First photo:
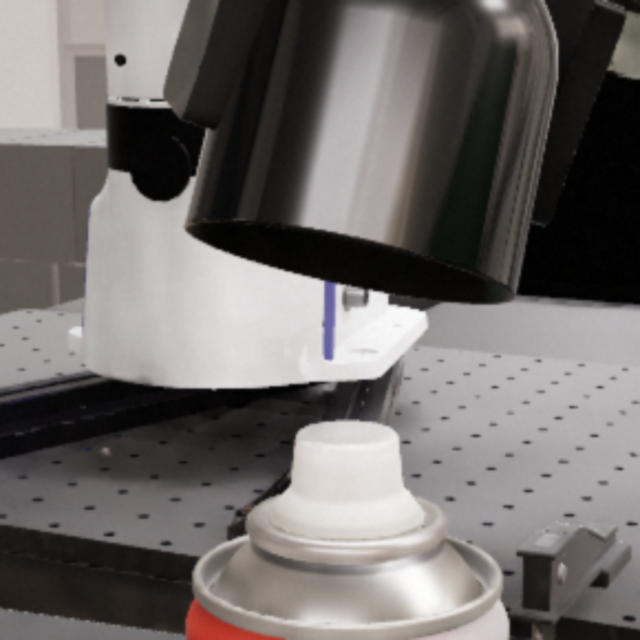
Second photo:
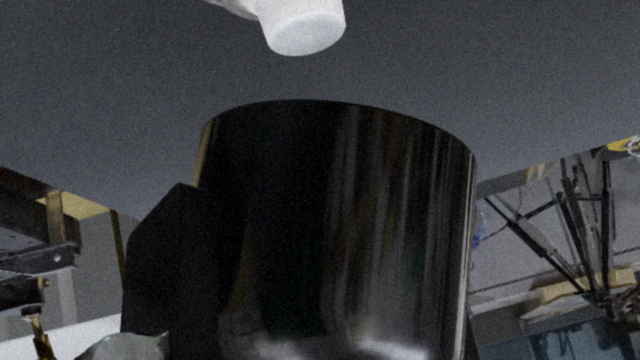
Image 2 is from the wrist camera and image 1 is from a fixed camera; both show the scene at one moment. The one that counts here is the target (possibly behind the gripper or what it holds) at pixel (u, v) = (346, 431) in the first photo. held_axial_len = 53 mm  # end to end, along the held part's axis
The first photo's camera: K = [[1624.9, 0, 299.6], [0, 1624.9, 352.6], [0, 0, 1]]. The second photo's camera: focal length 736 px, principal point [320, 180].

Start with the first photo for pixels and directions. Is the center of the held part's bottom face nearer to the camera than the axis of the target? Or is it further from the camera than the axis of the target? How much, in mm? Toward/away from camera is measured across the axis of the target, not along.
0 mm
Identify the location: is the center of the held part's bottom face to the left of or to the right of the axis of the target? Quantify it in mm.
0 mm
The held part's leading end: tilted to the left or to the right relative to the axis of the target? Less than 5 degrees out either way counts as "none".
Left
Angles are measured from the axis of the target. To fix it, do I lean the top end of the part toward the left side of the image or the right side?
Left side
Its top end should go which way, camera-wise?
Toward the camera.
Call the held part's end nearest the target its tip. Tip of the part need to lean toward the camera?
No
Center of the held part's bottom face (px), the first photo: [348, 265]
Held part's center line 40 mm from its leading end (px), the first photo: [401, 20]
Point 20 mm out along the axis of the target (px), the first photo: [346, 308]
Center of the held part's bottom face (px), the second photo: [337, 158]
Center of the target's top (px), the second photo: [307, 37]
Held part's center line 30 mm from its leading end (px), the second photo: [318, 313]
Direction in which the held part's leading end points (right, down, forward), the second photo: [0.12, -0.94, 0.32]
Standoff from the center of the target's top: 27 mm
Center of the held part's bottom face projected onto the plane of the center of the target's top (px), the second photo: [306, 37]
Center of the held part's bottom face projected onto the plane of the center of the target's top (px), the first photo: [348, 431]
